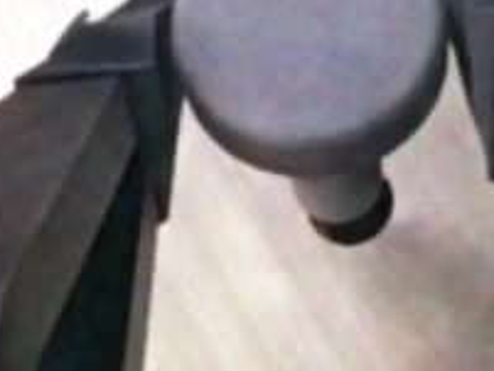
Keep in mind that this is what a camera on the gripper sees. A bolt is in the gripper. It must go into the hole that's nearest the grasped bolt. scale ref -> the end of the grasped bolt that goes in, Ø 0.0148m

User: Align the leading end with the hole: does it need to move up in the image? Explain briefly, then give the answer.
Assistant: Leading end at (337, 181), hole at (349, 201)
Gap along the axis ≈ 19.1 mm
Pushed straight in, it lands at (364, 206)
Its miss has a component of 6.3 px down in the image
Scale that way ≈ 5.56 px/mm
Offset = 6.3 / 5.56 = 1.1 mm
Answer: yes

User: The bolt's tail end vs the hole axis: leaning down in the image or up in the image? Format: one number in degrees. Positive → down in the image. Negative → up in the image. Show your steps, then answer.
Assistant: Leading end at (337, 181)
50 mm back along its center line: (309, 35)
If it were straight, that would be at (235, 86)
The difference has a component of 44.6 px up in the image
At about 7.61 px/mm, that's 44.6 / 7.61 = 5.9 mm
Its tail end leans asin(5.9 / 50) = 7° that way, so its leading end points down in the image
Answer: -7

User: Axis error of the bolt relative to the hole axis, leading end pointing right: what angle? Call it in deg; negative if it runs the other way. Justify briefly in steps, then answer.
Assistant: Leading end at (337, 181)
50 mm back along its center line: (309, 35)
If it were straight, that would be at (235, 86)
The difference has a component of 71.6 px right
At about 7.8 px/mm, that's 71.6 / 7.8 = 9.2 mm
Its tail end leans asin(9.2 / 50) = 11° that way, so its leading end points left
Answer: -11
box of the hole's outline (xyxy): [306, 159, 393, 245]
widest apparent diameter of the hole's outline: 89 px
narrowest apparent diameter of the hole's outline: 84 px
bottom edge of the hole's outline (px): (351, 245)
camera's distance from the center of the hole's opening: 21.7 cm
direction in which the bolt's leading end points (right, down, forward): [0.17, 0.38, 0.91]
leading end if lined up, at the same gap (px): (320, 175)
